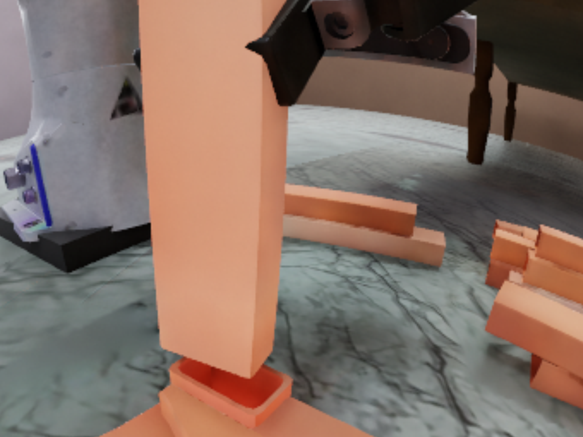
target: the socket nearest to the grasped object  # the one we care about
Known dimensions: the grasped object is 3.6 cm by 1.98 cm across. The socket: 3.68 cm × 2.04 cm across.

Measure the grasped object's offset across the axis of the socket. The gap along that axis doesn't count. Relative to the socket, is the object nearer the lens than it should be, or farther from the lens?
Farther

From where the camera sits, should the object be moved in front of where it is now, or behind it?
in front

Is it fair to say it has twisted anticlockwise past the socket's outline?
Yes

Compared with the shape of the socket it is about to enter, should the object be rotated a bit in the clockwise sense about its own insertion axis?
Yes

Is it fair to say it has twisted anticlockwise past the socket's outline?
Yes

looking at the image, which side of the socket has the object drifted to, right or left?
left

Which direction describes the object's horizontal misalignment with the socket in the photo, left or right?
Left

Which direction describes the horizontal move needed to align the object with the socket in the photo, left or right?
Right

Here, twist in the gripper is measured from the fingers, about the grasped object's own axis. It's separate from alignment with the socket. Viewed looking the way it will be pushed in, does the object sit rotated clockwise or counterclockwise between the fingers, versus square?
counterclockwise

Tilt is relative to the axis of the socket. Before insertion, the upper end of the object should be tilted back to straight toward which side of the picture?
Left

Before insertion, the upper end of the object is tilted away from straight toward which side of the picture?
Right

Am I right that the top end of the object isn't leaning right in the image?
No
